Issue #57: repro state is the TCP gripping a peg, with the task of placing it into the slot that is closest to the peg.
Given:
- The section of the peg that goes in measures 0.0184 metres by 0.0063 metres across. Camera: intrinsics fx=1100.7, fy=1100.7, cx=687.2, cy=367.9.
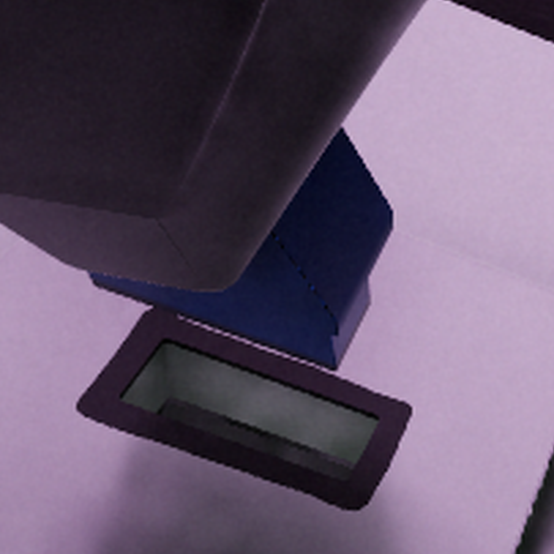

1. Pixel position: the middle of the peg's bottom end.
(235, 294)
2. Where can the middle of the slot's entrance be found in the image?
(253, 408)
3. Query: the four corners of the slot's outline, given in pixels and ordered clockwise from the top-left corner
(163, 335), (383, 416), (347, 483), (114, 399)
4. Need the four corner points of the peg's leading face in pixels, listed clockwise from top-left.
(136, 217), (371, 302), (336, 372), (92, 285)
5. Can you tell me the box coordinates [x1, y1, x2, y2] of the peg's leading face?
[92, 217, 371, 372]
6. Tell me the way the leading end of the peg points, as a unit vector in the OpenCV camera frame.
[-0.22, 0.41, 0.89]
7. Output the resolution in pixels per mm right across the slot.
12.9
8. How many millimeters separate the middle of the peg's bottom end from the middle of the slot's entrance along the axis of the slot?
13.4 mm
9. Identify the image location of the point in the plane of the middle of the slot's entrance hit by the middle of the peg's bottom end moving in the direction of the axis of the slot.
(236, 398)
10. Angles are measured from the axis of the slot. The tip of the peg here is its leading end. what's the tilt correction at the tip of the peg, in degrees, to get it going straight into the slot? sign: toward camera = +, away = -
+13°
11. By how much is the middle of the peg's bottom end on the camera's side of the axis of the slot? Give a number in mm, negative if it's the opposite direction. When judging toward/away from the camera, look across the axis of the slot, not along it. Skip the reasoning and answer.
-1.0
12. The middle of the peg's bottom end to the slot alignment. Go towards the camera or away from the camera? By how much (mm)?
Towards, 1.0 mm
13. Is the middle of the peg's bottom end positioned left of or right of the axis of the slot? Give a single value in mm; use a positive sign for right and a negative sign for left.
-1.4
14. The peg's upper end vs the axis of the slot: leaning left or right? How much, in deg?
Left, 7°
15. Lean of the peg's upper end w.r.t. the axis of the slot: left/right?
Left
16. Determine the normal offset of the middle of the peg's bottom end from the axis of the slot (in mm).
1.7 mm
